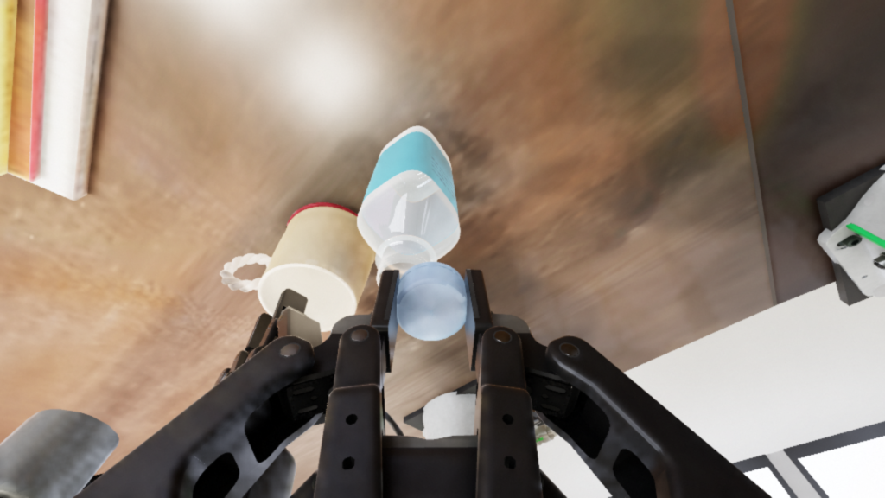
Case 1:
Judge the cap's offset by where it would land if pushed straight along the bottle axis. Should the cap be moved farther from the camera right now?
Yes
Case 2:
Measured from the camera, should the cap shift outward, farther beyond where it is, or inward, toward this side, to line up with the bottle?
Outward
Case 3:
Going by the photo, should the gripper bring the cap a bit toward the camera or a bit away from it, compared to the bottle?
A bit away from the camera, 4.8 mm.
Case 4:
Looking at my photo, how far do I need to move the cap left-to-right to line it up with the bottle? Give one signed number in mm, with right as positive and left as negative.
-12.8 mm
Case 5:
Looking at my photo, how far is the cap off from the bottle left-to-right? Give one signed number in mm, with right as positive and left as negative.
+12.8 mm
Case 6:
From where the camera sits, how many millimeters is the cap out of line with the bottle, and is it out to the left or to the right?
12.8 mm, to the right
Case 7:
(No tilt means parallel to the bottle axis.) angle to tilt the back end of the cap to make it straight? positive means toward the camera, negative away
-12.4°
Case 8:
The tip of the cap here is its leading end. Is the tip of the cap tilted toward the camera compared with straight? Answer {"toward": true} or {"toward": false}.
{"toward": false}
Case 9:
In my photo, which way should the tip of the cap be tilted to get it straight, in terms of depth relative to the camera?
Toward the camera
